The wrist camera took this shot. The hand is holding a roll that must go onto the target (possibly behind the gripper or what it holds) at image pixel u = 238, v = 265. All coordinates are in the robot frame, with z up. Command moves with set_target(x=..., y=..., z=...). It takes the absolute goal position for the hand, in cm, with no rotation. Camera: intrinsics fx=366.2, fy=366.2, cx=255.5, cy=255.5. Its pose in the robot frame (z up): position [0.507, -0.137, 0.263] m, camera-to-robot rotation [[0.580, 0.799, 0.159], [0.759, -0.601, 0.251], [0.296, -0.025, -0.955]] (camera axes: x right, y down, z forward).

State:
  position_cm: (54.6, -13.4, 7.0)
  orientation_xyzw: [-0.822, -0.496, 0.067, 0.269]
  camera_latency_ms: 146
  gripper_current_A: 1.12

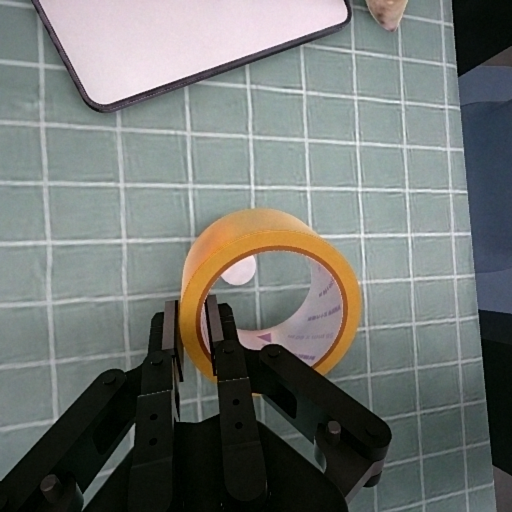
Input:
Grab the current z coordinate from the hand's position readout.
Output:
7.0
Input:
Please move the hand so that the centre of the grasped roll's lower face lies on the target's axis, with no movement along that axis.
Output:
set_target(x=53.6, y=-13.2, z=7.0)
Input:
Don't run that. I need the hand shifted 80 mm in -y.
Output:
set_target(x=54.6, y=-21.4, z=7.0)
